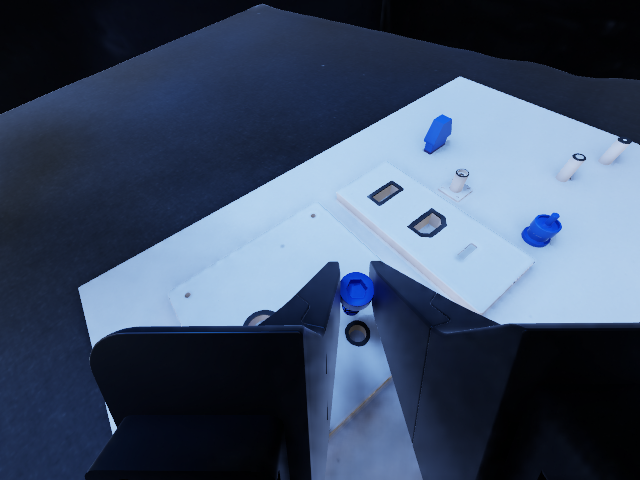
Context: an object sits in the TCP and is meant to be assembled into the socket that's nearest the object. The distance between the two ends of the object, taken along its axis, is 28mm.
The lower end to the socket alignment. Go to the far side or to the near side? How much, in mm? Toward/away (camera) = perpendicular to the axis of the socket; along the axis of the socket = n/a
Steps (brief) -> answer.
Lower end at (351, 306), socket at (357, 333)
Gap along the axis ≈ 21.8 mm
Pushed straight in, it lands at (350, 322)
Its miss has a component of 9.7 px to the far side
Scale that way ≈ 1.96 px/mm
Offset = 9.7 / 1.96 = 4.9 mm
Answer: 4.9 mm to the near side

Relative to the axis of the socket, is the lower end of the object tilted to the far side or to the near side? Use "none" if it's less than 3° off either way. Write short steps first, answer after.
If it were straight, the object would be seen about 22° from end-on
It's seen about 13° from end-on
Its top leans 22 - 13 = 9° to the near side, so its lower end points to the far side
Answer: Far side

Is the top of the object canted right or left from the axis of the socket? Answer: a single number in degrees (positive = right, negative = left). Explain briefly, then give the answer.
Lower end at (351, 306)
20 mm back along its center line: (354, 294)
If it were straight, that would be at (351, 287)
The difference has a component of 3.1 px right
At about 2.6 px/mm, that's 3.1 / 2.6 = 1.2 mm
Its top leans asin(1.2 / 20) = 3° that way, so its lower end points left
Answer: 3

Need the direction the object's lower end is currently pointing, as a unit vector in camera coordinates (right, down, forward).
[0.04, 0.45, 0.89]
